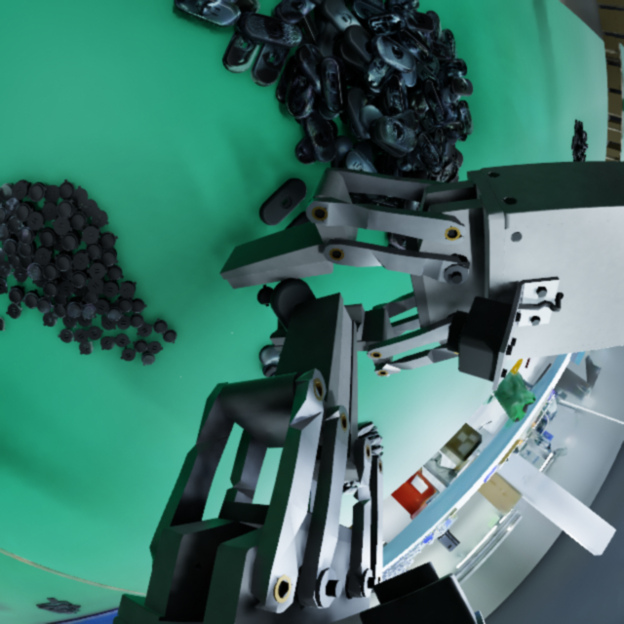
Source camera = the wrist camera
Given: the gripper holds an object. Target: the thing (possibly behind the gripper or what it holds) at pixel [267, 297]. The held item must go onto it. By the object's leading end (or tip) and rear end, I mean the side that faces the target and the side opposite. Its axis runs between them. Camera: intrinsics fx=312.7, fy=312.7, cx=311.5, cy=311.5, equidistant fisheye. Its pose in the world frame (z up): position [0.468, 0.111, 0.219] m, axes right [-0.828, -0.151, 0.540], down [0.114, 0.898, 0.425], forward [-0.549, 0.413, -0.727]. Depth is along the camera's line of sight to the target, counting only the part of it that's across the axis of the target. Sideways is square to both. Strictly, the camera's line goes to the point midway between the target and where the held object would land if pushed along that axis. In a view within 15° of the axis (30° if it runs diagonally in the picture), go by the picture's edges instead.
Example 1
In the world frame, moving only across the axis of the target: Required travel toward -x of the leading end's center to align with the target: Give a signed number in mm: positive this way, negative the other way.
-1.6

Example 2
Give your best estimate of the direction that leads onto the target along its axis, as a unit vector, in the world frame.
[0.00, 0.00, -1.00]

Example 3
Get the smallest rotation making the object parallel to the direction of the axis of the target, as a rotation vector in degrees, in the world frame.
[-3, -4, 0]

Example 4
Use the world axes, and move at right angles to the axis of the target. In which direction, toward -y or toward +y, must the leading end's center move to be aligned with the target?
+y

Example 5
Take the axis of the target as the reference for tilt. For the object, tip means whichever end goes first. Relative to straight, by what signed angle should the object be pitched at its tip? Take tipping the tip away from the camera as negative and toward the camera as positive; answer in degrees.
+5°

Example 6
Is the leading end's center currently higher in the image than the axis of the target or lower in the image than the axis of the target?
Higher

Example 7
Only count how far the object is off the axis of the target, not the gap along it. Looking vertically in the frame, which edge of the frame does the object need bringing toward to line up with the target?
The bottom edge

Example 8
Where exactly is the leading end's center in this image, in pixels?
(301, 315)

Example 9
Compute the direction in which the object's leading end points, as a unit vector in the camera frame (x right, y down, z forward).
[-0.49, -0.38, 0.78]

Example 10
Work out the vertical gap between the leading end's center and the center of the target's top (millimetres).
34.8 mm

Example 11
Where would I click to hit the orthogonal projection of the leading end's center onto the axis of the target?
(297, 323)

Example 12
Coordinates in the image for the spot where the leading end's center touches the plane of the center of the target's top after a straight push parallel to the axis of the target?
(270, 290)
